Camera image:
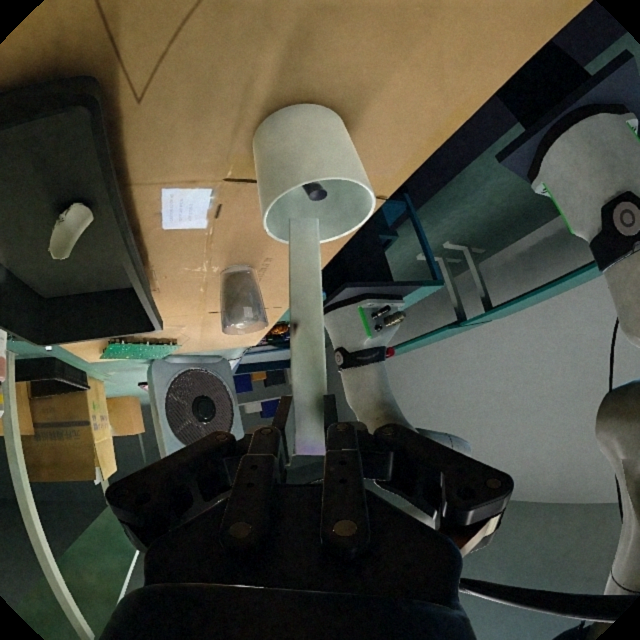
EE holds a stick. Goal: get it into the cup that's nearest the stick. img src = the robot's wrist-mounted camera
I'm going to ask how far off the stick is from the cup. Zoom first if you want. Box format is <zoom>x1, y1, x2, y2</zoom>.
<zoom>190, 90, 460, 360</zoom>
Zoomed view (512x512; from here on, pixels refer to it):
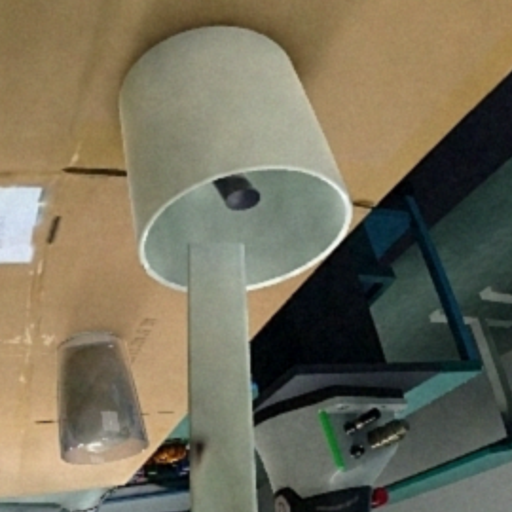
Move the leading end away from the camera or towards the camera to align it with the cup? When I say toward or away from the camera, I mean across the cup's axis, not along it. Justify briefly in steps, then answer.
Leading end at [215, 244], cup at [247, 239]
Gap along the axis ≈ 5.1 mm
Pushed straight in, it lands at [212, 233]
Its miss has a component of 14.2 px towards the camera
Scale that way ≈ 1.48 px/mm
Offset = 14.2 / 1.48 = 9.6 mm
Answer: away
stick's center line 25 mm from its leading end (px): [216, 305]
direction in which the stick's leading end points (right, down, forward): [-0.04, -0.97, 0.24]
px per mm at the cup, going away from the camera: 1.4
